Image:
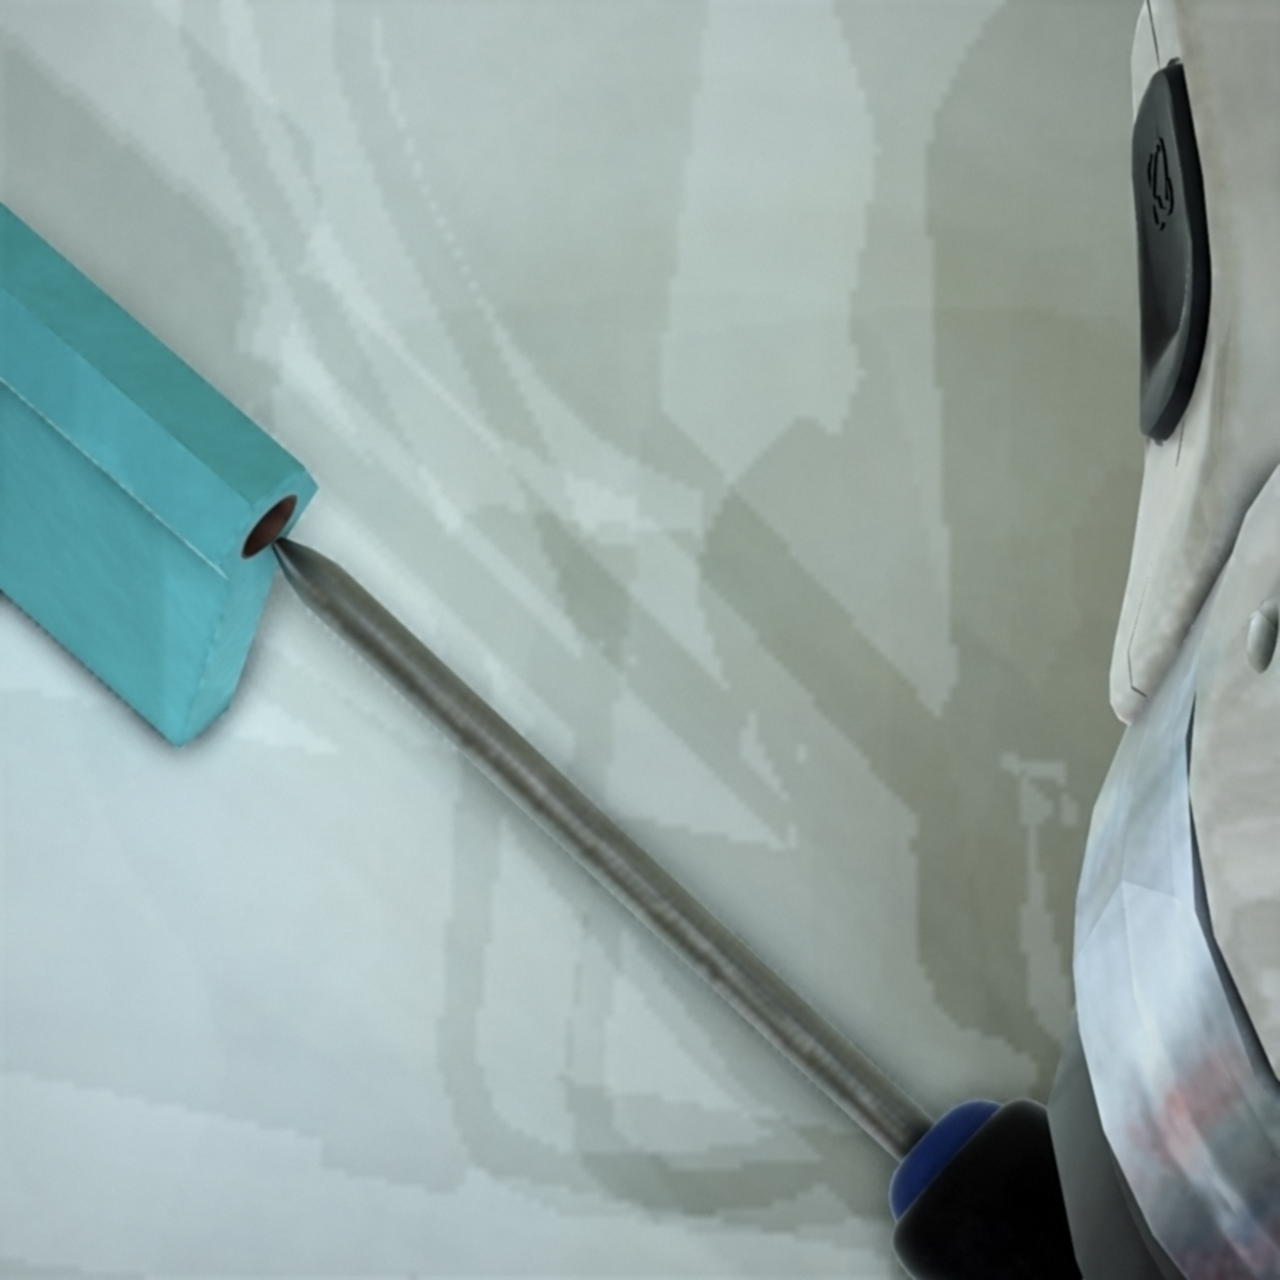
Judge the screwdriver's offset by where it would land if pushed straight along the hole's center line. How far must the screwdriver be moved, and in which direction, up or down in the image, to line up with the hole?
0.8 mm up

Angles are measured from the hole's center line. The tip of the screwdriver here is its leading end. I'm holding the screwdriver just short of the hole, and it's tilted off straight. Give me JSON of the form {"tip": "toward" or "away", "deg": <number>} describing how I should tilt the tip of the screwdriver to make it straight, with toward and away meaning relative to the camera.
{"tip": "away", "deg": 4}

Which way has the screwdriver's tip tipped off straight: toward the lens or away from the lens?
Toward the lens, by 4°.

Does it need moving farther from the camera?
No.

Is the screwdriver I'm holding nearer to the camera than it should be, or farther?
It's farther than it should be.

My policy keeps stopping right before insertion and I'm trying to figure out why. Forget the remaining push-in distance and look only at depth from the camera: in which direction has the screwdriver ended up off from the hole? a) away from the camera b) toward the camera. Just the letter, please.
a
